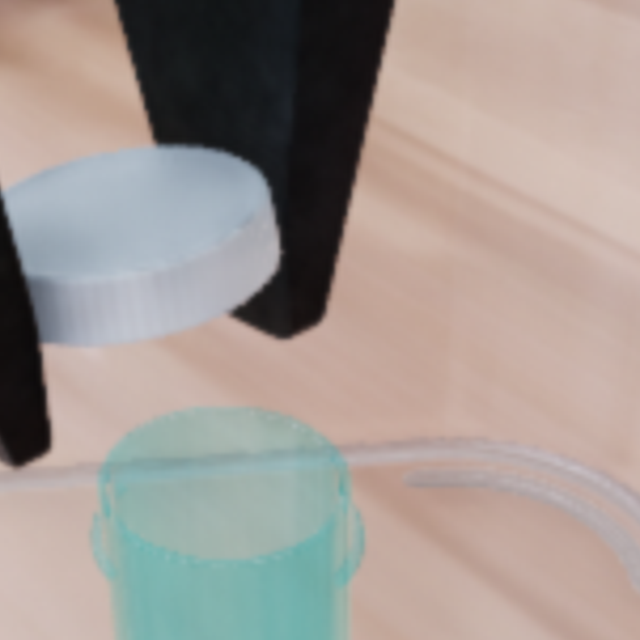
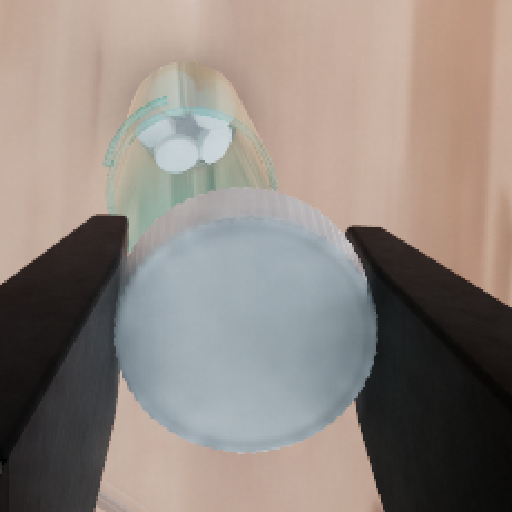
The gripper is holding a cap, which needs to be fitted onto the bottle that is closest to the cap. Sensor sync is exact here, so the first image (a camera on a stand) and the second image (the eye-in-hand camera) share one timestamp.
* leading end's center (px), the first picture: (126, 274)
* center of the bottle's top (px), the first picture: (222, 481)
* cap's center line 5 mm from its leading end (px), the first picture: (116, 224)
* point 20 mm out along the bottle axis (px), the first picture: (212, 310)
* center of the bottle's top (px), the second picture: (192, 193)
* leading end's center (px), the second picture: (241, 302)
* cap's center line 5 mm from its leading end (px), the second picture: (245, 329)
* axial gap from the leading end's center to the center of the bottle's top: 23 mm
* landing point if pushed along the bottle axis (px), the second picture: (228, 234)
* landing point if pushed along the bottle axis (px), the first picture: (143, 474)

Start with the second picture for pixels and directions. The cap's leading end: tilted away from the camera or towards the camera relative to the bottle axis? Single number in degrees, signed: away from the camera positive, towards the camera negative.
-10

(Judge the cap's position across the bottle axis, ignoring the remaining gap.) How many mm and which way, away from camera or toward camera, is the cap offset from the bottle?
6 mm away from the camera.

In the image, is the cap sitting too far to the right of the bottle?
Yes

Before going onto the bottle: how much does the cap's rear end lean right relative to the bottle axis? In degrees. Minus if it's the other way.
-2

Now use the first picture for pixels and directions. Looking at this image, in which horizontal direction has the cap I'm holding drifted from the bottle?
To the left.

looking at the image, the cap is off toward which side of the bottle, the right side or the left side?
the left side
